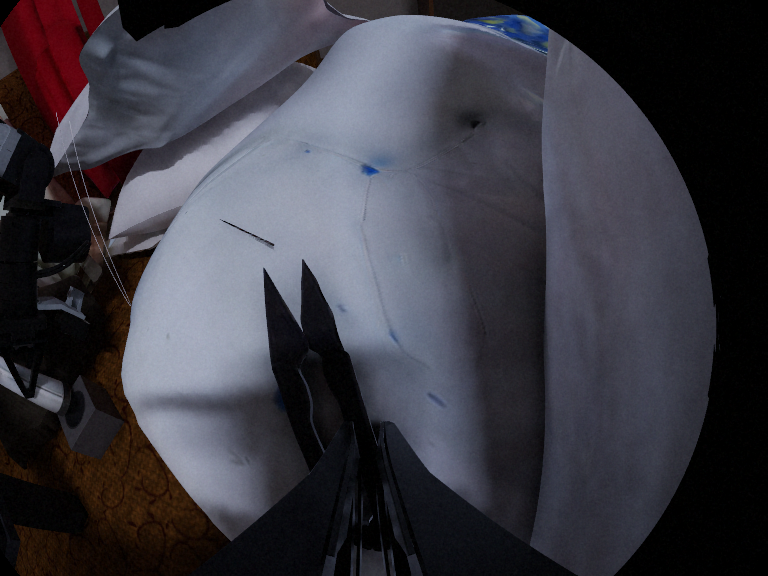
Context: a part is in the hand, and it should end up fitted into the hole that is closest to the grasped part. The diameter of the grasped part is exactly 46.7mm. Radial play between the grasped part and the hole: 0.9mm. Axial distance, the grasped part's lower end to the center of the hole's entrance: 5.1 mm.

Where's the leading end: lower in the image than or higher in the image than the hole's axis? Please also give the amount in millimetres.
5.8 mm higher
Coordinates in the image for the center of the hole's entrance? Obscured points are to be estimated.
(74, 409)
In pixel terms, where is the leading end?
(63, 399)
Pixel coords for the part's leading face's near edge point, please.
(70, 402)
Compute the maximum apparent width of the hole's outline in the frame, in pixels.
36
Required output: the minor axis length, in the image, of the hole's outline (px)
17
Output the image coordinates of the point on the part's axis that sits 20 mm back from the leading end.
(52, 394)
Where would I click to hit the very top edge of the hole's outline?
(79, 392)
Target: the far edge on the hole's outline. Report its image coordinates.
(67, 405)
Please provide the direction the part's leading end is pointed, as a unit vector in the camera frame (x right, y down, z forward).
[0.17, 0.51, 0.85]
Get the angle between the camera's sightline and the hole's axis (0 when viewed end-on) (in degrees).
59
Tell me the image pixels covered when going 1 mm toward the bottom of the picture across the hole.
0.7
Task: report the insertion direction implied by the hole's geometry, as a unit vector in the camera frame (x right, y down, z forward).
[0.10, 0.57, 0.81]
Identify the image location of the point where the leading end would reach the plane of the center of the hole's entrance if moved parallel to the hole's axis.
(66, 400)
